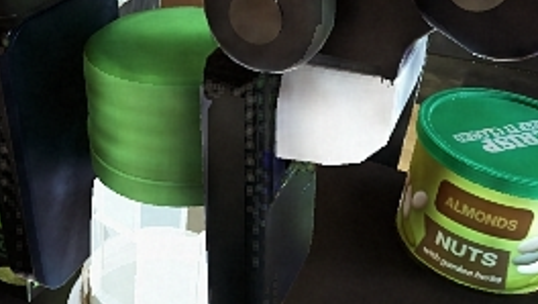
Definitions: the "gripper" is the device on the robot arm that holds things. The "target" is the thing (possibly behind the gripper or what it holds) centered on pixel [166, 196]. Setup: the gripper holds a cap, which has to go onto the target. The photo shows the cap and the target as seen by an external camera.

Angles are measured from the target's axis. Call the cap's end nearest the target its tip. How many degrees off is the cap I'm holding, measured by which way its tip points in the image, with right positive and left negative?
6°

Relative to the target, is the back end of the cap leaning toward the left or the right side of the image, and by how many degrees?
Toward the left side, 6 degrees

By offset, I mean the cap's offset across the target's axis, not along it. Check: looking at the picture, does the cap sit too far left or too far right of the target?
Too far right

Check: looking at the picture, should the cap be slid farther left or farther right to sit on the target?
Farther left

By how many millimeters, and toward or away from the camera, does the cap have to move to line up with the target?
5 mm toward the camera.

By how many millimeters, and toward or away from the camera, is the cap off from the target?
5 mm away from the camera.
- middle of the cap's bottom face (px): (187, 153)
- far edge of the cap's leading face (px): (189, 109)
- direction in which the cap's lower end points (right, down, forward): [-0.03, 0.88, 0.48]
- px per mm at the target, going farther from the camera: 4.4
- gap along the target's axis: 4 mm
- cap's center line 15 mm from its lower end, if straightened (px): (195, 56)
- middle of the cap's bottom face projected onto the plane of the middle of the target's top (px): (185, 176)
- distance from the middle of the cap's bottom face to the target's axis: 6 mm
